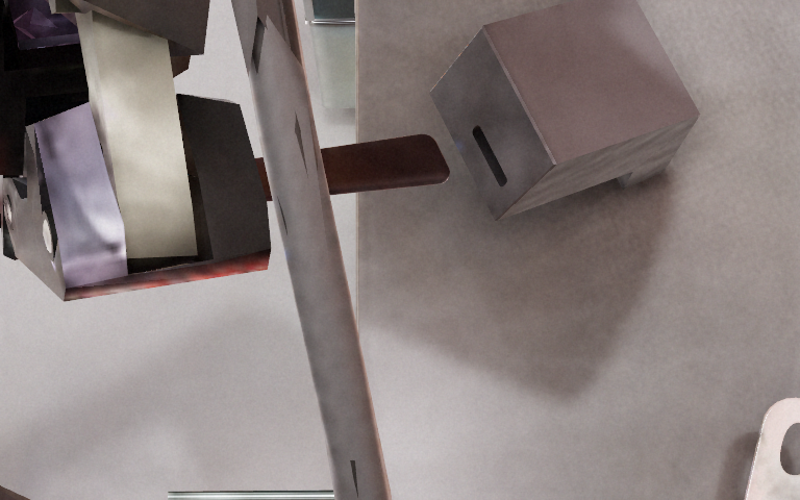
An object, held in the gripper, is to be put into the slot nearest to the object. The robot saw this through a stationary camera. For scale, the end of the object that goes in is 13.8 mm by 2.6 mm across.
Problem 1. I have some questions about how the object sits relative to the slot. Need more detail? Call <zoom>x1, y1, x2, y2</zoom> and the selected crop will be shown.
<zoom>290, 0, 590, 300</zoom>
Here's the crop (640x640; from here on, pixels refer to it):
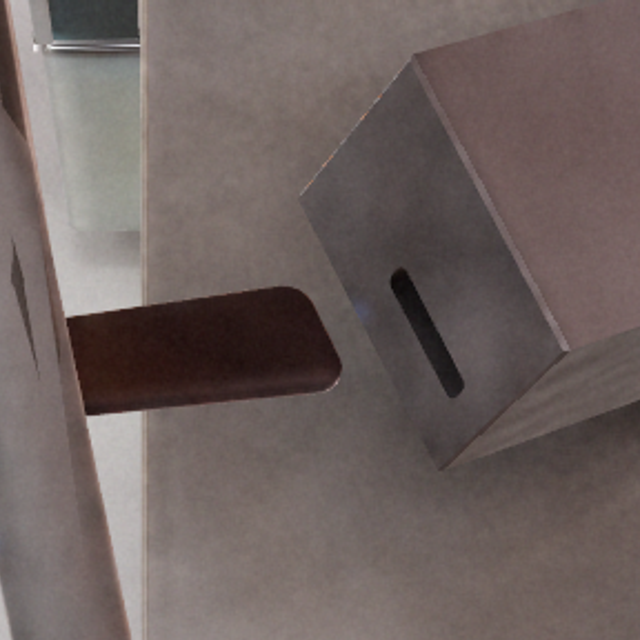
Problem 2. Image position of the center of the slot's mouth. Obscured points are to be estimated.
(426, 332)
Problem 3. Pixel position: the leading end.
(325, 335)
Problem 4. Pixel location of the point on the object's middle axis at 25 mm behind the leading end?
(104, 363)
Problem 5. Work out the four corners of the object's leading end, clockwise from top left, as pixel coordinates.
(306, 282), (351, 373), (344, 389), (300, 299)
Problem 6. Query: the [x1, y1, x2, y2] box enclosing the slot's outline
[387, 263, 466, 402]
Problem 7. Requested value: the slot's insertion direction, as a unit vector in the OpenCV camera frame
[0.82, -0.29, 0.49]
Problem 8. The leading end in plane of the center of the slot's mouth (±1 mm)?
no
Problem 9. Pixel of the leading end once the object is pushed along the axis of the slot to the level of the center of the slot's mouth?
(409, 308)
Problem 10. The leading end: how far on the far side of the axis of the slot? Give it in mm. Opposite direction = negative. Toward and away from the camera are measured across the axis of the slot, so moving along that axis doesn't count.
1.6
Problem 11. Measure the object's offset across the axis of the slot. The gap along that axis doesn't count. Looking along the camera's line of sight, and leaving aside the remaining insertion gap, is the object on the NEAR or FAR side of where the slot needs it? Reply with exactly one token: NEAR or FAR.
FAR
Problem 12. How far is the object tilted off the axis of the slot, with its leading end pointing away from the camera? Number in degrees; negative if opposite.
-6
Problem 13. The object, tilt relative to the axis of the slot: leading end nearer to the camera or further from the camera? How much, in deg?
nearer, 6°
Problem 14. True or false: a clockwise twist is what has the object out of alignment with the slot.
False
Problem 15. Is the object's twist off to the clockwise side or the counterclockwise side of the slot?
counterclockwise
